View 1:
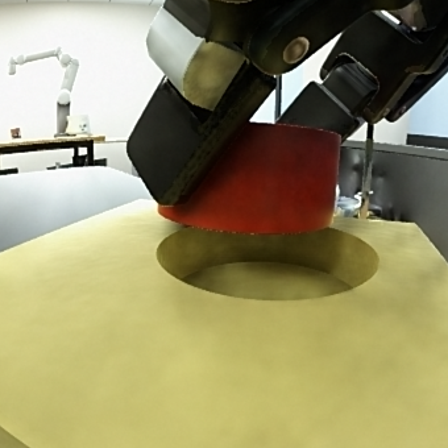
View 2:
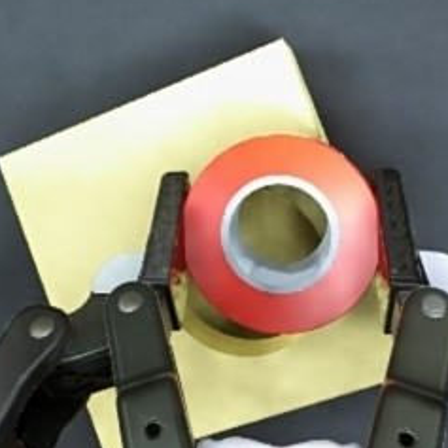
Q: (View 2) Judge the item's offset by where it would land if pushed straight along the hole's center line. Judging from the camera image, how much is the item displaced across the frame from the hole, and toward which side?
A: 13.0 mm toward the right
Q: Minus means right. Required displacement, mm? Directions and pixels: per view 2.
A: 13.0 mm
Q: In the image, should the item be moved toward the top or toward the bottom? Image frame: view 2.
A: Bottom
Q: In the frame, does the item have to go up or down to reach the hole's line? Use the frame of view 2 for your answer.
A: It has to go down in the frame.
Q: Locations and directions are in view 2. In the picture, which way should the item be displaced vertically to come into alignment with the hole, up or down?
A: Down
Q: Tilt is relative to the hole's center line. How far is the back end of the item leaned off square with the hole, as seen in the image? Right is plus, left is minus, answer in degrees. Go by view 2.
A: 3.7°
